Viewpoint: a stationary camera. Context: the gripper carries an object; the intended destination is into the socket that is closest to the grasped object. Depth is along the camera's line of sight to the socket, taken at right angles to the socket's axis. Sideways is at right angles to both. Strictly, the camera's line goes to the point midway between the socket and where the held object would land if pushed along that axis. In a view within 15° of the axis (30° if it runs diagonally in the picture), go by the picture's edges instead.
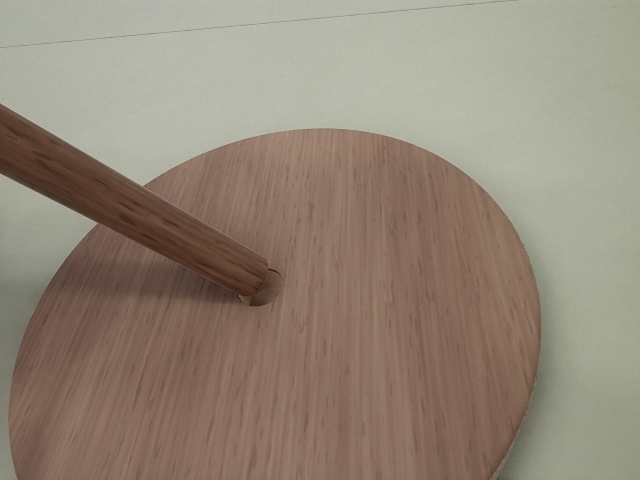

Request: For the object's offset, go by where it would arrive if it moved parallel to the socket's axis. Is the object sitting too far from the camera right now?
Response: No

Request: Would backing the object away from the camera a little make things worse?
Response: No
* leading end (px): (254, 277)
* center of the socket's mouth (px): (259, 286)
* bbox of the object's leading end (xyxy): [240, 257, 269, 297]
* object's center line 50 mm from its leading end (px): (73, 179)
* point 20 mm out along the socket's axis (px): (236, 240)
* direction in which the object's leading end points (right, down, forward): [0.70, 0.46, 0.55]
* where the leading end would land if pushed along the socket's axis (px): (260, 288)
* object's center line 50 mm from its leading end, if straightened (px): (177, 126)
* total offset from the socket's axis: 0.001 m
